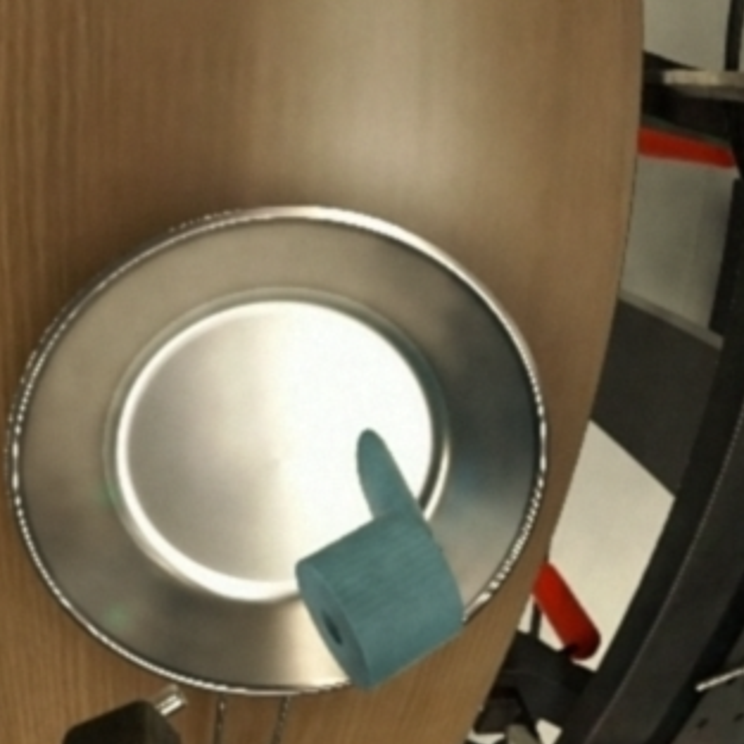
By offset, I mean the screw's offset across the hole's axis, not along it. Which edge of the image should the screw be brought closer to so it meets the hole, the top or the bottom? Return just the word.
bottom

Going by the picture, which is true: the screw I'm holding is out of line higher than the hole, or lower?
higher
